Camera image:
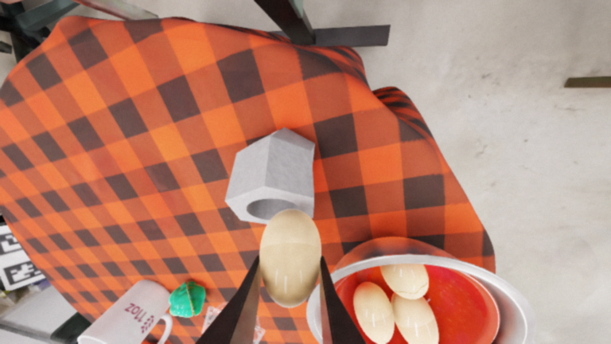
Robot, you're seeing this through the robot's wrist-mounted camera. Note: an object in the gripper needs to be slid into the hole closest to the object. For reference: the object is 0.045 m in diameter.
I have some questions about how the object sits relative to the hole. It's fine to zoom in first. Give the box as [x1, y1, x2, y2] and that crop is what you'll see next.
[210, 160, 390, 340]
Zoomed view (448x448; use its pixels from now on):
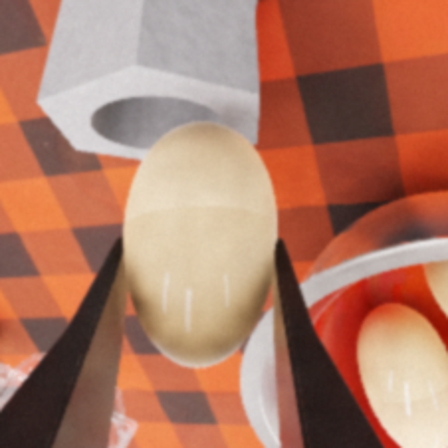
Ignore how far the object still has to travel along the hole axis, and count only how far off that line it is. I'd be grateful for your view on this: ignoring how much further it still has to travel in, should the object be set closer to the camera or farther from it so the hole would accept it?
farther
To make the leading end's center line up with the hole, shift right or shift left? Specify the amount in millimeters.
15.4 mm left
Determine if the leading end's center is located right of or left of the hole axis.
Right
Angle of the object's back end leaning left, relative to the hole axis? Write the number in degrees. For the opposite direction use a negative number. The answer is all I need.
0
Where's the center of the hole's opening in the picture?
[158, 126]
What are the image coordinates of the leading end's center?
[203, 126]
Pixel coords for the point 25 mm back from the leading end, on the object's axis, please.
[201, 203]
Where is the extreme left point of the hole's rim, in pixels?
[90, 124]
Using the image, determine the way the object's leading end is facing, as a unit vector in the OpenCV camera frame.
[-0.03, -0.82, 0.57]
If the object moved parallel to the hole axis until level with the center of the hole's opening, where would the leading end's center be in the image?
[203, 115]
